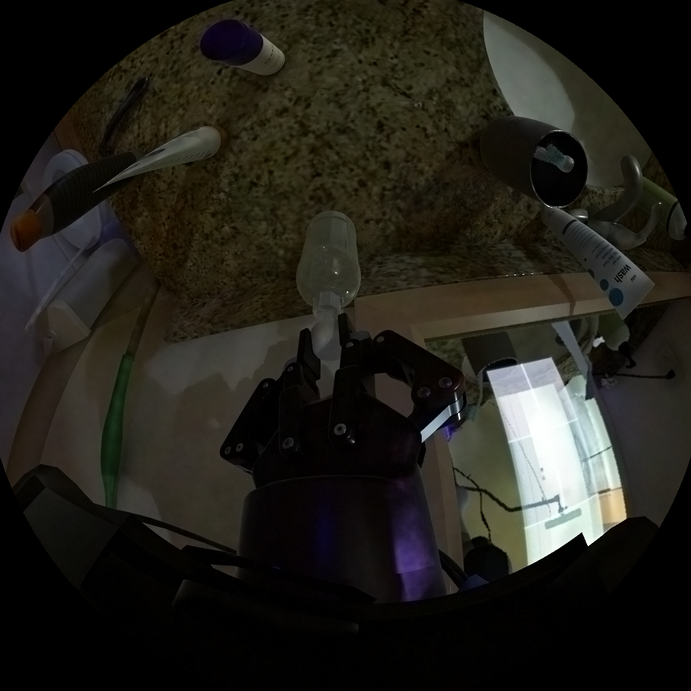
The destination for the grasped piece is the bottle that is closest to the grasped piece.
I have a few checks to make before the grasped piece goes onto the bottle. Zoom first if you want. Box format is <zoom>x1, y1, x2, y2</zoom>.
<zoom>280, 260, 380, 360</zoom>
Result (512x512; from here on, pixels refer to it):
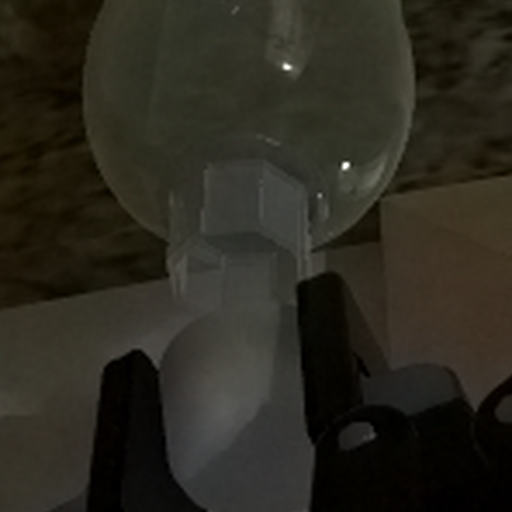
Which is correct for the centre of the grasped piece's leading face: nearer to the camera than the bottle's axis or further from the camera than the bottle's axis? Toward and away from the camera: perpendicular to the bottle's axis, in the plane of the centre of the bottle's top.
further
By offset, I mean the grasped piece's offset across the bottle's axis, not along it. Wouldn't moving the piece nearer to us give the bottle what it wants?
Yes
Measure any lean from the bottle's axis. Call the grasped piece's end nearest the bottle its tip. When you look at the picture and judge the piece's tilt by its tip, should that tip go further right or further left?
The tip should go further right.
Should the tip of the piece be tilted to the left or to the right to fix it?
The tip should be tilted to the right.
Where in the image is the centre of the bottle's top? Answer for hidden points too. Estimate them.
(238, 277)
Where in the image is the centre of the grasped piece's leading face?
(252, 367)
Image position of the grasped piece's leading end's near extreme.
(255, 300)
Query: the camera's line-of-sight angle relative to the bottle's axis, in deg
44°
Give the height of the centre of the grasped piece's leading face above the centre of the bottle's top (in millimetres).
14 mm
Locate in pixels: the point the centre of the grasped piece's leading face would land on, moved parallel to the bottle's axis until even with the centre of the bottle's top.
(254, 302)
